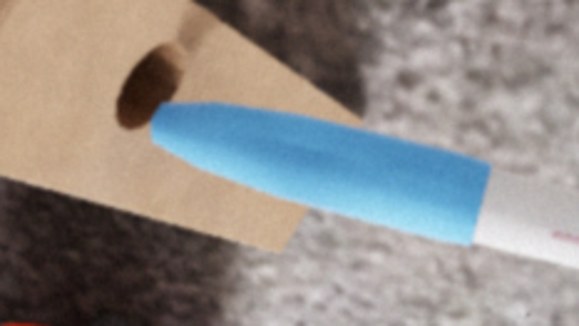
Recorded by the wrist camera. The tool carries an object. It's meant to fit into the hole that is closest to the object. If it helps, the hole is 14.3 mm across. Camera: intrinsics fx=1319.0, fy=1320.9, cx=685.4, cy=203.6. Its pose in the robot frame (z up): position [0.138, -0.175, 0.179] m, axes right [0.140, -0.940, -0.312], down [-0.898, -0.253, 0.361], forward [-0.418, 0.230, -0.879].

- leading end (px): [150, 120]
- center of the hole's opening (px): [152, 85]
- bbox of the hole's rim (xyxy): [115, 40, 187, 130]
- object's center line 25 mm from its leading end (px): [323, 164]
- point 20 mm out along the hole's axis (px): [268, 155]
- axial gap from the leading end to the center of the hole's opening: 2 mm
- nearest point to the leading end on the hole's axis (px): [161, 91]
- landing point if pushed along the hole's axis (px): [141, 114]
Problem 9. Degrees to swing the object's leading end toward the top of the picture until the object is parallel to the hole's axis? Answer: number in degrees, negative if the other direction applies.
17.3
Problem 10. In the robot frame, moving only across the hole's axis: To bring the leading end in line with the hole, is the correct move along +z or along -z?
-z
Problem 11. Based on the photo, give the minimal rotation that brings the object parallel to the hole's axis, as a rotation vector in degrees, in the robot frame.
[-18, 5, -8]
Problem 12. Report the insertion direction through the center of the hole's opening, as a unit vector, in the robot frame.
[0.29, 0.96, 0.00]
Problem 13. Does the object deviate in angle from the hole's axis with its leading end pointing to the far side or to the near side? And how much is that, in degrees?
10.4° to the near side
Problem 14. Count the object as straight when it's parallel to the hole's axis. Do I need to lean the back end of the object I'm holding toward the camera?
Yes.
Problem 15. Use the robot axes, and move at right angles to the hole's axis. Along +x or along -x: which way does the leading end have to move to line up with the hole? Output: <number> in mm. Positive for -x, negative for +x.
-5
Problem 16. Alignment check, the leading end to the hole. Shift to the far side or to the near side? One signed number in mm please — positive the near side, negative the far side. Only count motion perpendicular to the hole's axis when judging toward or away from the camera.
2
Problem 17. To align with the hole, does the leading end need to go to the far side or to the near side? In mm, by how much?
2 mm to the near side
